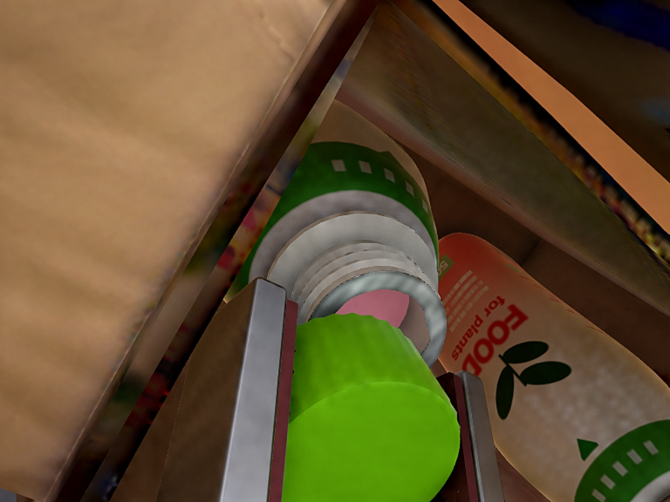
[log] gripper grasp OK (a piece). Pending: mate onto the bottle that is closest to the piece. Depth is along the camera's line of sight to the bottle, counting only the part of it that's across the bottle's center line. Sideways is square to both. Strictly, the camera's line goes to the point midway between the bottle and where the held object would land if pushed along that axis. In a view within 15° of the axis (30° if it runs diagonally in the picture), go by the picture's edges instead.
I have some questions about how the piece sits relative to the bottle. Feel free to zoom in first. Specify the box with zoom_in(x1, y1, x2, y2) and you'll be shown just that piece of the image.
zoom_in(150, 112, 540, 502)
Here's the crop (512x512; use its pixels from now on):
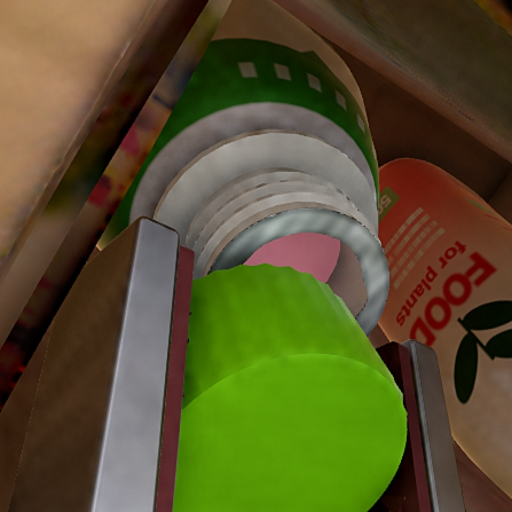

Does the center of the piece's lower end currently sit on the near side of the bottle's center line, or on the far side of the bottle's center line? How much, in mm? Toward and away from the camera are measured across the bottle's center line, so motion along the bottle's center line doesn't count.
4.1 mm to the far side

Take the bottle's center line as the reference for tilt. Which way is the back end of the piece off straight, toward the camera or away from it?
Away from the camera, by 3°.

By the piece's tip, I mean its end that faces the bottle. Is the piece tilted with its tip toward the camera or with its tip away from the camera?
It's tilted 3° with its tip toward the camera.

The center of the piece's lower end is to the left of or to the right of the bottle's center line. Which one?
left

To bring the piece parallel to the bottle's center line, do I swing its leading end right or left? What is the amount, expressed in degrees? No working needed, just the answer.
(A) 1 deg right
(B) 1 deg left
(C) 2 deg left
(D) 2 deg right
D

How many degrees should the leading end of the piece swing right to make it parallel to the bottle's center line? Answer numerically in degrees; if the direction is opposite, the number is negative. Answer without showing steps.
+2
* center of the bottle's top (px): (297, 297)
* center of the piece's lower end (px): (239, 372)
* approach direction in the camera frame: [-0.22, -0.38, 0.90]
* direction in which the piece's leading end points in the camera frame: [-0.28, -0.41, 0.87]
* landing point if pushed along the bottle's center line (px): (233, 356)
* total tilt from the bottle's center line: 4 deg
